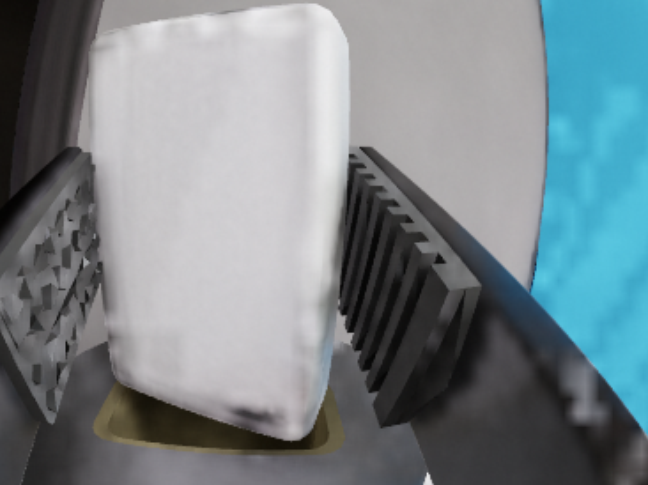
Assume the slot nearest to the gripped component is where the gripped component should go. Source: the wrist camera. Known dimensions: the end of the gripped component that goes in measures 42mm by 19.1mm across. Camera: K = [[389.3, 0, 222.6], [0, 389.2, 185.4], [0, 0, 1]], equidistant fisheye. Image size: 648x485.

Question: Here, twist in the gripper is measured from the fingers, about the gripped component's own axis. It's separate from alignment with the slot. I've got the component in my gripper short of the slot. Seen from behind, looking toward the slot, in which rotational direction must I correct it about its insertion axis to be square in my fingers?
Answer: Counter-clockwise
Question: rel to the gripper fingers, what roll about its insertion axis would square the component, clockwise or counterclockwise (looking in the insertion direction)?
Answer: counterclockwise
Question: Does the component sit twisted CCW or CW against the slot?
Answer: It sits twisted 19.9° CW.
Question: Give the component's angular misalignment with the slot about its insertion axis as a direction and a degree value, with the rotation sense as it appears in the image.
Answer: clockwise 19.9 deg
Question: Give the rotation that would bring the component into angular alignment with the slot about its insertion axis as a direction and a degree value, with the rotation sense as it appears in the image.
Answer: anticlockwise 19.9 deg
